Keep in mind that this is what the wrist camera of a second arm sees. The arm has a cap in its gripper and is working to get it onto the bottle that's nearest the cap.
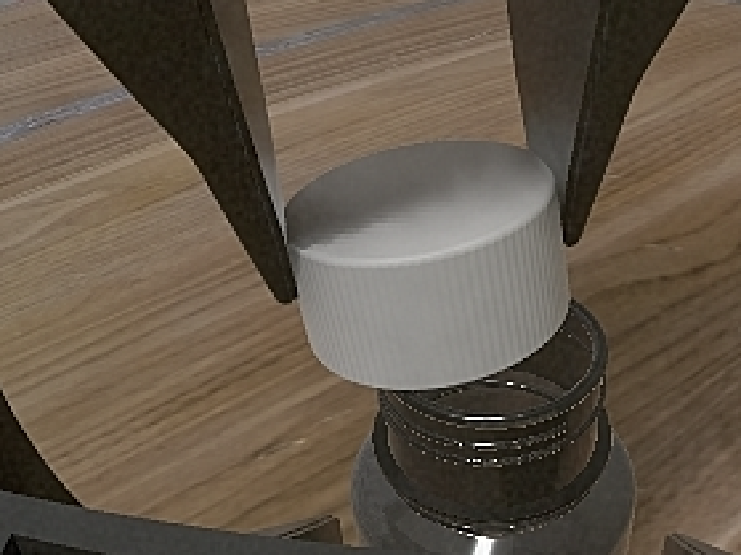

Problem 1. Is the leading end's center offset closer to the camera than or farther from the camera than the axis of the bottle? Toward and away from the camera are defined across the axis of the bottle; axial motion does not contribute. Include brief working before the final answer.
Leading end at (438, 309), bottle at (491, 339)
Gap along the axis ≈ 3.7 mm
Pushed straight on, it lands at (439, 330)
Its miss has a component of 10.8 px farther from the camera
Scale that way ≈ 4.32 px/mm
Offset = 10.8 / 4.32 = 2.5 mm
Final answer: Farther

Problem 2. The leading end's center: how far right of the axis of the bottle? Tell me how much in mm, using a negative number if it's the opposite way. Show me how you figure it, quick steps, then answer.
Leading end at (438, 309), bottle at (491, 339)
Gap along the axis ≈ 3.7 mm
Pushed straight on, it lands at (439, 330)
Its miss has a component of 51.9 px left
Scale that way ≈ 7.04 px/mm
Offset = 51.9 / 7.04 = 7.4 mm
Final answer: -7.4

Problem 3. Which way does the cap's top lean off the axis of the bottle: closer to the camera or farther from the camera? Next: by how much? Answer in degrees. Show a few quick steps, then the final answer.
If it were straight, the cap would be seen about 54° from end-on
It's seen about 59° from end-on
Its top leans 59 - 54 = 5° farther from the camera, so its leading end points closer to the camera
Final answer: Farther, 5 degrees

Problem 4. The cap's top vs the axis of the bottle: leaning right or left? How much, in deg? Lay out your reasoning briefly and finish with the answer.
Leading end at (438, 309)
10 mm back along its center line: (425, 247)
If it were straight, that would be at (435, 249)
The difference has a component of 9.9 px left
At about 7.39 px/mm, that's 9.9 / 7.39 = 1.3 mm
Its top leans asin(1.3 / 10) = 7° that way, so its leading end points right
Final answer: Left, 7 degrees
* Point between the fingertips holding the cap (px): (415, 244)
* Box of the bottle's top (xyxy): [374, 274, 608, 420]
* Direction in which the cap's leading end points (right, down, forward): [0.10, 0.90, 0.43]
